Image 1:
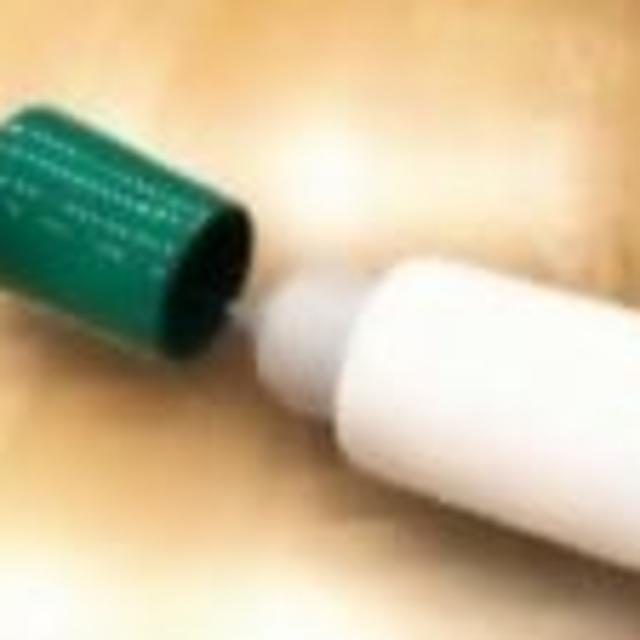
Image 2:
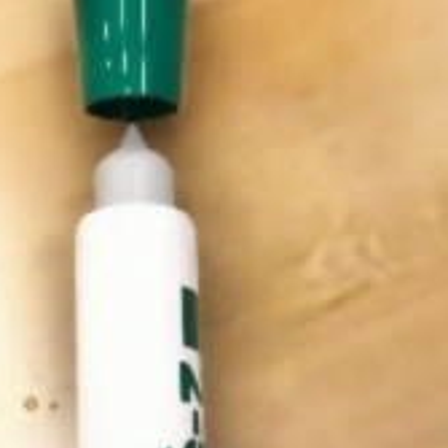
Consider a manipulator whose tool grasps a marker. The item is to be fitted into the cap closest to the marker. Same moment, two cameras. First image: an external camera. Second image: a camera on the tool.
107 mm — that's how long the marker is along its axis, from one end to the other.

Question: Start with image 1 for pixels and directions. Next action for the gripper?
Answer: Tilt the marker's tail end 6° down in the image and 7° away from the camera, pivoting on its leading end. Shift the marker 0.11 cm up in the image and 0.14 cm toward the camera. Then guide it straight in.

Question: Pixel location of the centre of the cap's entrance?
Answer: [208, 285]

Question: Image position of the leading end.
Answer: [229, 309]

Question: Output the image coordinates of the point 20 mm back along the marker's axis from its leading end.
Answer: [438, 376]

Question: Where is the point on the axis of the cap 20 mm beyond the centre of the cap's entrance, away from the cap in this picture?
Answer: [414, 380]

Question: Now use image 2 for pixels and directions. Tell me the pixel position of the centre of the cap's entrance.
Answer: [132, 108]

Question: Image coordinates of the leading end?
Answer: [132, 125]

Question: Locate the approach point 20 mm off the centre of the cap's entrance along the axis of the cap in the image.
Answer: [134, 241]

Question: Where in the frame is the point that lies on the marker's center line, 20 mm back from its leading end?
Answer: [136, 252]

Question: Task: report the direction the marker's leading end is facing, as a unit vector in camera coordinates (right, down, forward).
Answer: [-0.02, -0.95, 0.31]

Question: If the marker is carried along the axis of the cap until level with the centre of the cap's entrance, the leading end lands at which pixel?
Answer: [132, 111]

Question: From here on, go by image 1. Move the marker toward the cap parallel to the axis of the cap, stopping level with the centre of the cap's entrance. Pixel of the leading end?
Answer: [209, 299]
